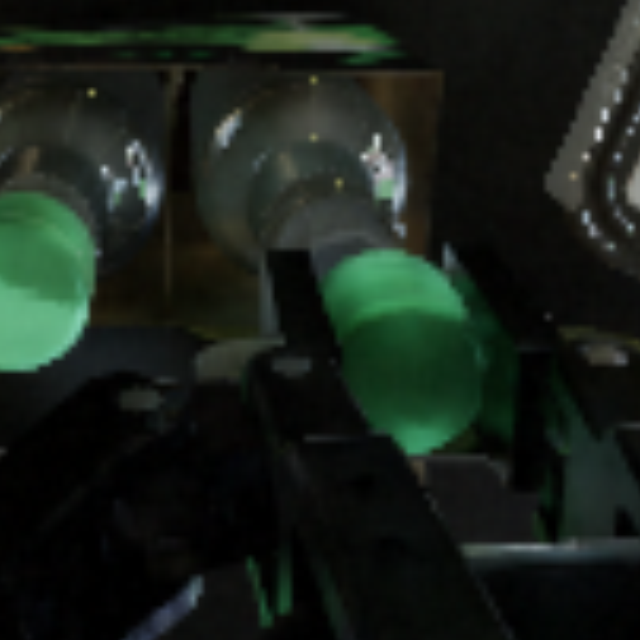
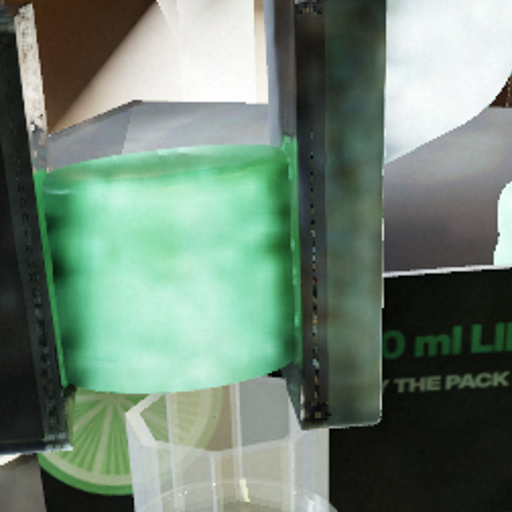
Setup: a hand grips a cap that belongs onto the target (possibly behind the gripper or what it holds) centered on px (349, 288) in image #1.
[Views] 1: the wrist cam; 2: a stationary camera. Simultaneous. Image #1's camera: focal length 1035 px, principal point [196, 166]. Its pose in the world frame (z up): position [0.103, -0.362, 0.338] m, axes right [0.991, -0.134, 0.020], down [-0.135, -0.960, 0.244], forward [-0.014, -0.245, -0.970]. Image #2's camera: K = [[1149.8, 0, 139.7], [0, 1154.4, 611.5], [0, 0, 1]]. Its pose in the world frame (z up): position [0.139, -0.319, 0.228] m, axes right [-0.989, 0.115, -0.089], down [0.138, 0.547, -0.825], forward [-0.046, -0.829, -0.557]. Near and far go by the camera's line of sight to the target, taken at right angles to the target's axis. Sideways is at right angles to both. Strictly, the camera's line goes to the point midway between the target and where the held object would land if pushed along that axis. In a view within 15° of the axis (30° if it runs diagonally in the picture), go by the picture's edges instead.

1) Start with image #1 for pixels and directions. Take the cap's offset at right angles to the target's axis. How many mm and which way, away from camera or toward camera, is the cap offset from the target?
5 mm away from the camera.

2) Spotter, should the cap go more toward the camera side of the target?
Yes

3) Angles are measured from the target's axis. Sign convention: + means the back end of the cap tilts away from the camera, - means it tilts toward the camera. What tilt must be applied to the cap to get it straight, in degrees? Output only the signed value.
-7

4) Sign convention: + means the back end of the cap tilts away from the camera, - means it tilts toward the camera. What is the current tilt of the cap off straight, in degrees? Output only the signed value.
+7
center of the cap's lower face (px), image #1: [379, 321]
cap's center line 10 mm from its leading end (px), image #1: [392, 355]
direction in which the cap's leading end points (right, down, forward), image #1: [-0.04, -0.36, 0.93]
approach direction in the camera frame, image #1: [-0.02, -0.24, 0.97]
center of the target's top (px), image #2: [225, 411]
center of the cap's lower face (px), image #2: [179, 357]
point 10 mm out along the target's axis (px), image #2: [220, 315]
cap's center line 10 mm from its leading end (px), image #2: [170, 255]
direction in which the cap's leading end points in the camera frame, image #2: [0.11, 0.89, 0.45]
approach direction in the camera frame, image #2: [0.09, 0.83, 0.56]
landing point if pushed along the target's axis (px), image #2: [182, 398]
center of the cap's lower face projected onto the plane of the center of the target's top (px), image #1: [373, 310]
